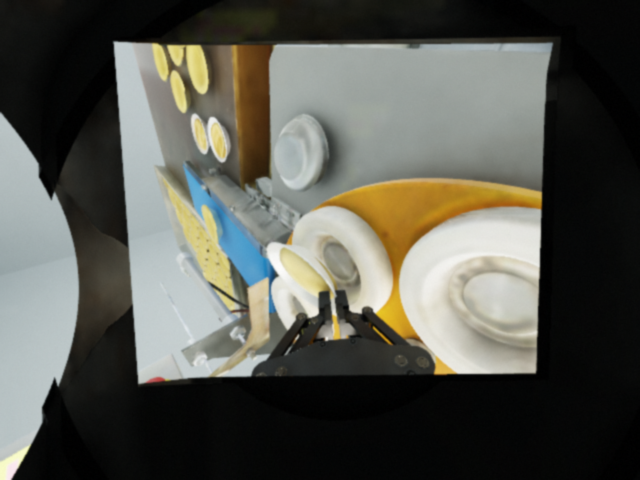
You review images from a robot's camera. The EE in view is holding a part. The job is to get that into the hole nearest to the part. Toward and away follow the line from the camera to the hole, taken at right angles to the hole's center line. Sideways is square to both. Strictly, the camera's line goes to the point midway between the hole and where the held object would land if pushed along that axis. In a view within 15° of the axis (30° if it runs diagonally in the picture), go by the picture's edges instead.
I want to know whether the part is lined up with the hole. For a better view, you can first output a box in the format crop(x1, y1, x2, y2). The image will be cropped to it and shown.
crop(230, 160, 410, 340)
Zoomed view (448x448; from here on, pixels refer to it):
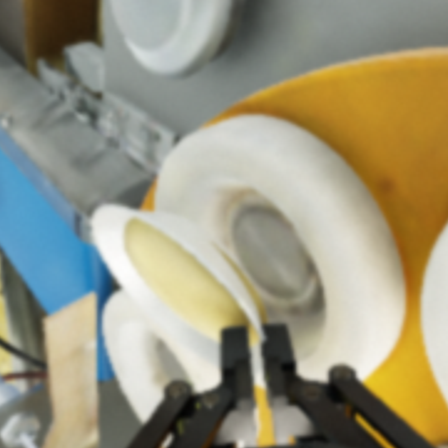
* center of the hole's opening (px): (245, 273)
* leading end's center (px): (202, 265)
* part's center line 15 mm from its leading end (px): (173, 296)
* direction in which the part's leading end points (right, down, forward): [0.61, -0.62, 0.49]
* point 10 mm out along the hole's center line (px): (224, 285)
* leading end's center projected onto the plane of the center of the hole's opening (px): (231, 250)
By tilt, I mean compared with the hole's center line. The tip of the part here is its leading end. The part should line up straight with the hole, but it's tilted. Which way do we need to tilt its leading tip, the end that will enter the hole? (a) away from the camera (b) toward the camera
a
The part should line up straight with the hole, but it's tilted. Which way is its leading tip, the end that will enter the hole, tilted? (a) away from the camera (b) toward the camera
b
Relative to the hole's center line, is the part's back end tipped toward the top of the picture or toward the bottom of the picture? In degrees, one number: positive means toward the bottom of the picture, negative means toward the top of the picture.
17
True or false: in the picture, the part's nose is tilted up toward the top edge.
True
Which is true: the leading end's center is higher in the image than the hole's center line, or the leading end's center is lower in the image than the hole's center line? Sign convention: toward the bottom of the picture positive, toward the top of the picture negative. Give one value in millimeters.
-9.6
